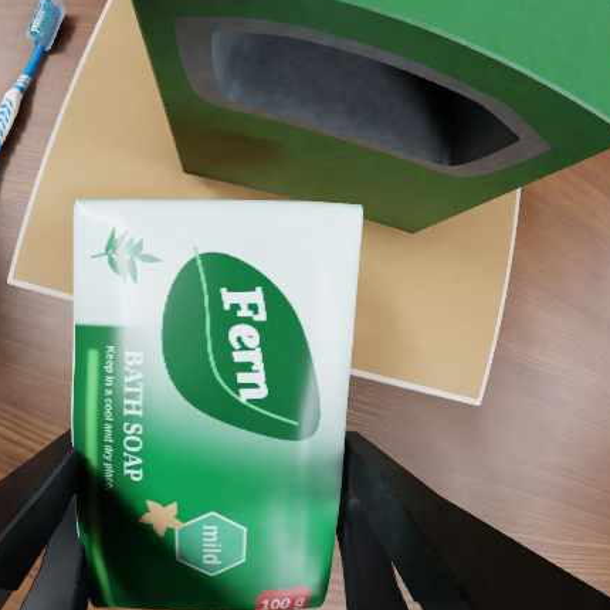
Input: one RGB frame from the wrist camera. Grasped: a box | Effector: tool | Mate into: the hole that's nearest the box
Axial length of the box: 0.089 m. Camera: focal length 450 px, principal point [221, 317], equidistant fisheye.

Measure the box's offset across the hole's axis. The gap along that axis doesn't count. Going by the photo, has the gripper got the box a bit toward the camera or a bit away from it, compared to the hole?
A bit away from the camera, 17 mm.
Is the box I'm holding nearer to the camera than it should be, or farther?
It's farther than it should be.
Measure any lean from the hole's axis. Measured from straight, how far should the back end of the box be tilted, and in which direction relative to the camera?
2°, toward the camera
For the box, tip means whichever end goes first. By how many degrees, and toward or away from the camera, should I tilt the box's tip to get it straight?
2 degrees, away from the camera.
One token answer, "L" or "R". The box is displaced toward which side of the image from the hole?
L
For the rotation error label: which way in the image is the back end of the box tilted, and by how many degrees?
Right, 13°
